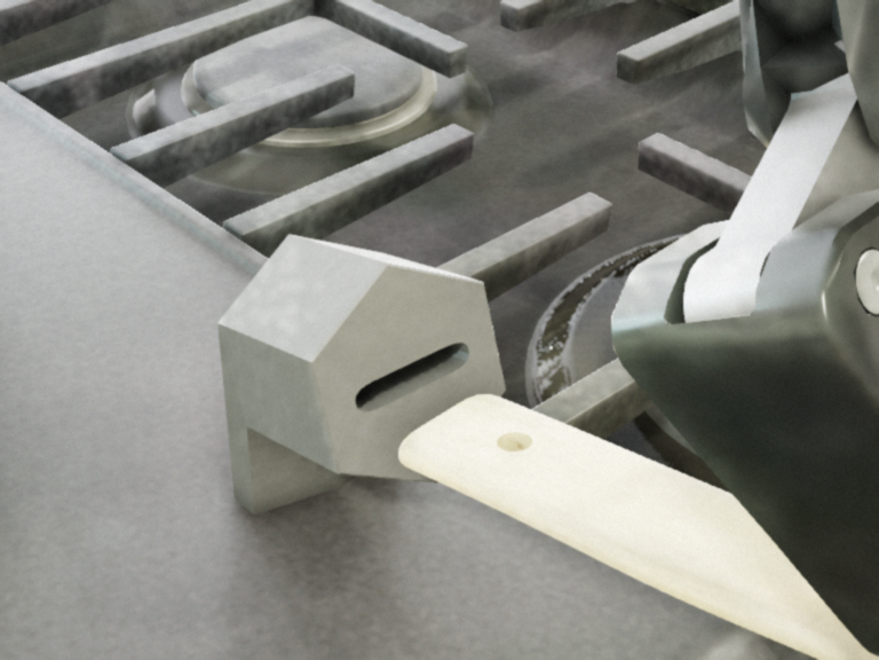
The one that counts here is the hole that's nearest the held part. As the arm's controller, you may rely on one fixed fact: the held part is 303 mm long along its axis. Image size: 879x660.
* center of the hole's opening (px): [413, 376]
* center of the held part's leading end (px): [440, 425]
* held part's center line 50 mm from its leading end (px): [656, 518]
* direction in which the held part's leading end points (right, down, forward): [-0.73, -0.27, 0.63]
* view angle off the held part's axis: 52°
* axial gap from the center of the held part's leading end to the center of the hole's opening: 13.5 mm
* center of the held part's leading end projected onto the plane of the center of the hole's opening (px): [400, 408]
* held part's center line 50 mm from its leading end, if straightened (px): [616, 501]

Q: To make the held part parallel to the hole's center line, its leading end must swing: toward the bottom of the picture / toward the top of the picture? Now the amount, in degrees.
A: 0°

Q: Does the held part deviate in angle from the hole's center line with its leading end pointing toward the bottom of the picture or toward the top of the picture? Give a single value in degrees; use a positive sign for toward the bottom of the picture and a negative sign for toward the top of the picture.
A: 0

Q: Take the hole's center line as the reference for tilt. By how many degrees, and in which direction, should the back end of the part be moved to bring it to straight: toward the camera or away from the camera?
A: 14°, toward the camera

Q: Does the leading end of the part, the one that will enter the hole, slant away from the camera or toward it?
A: toward
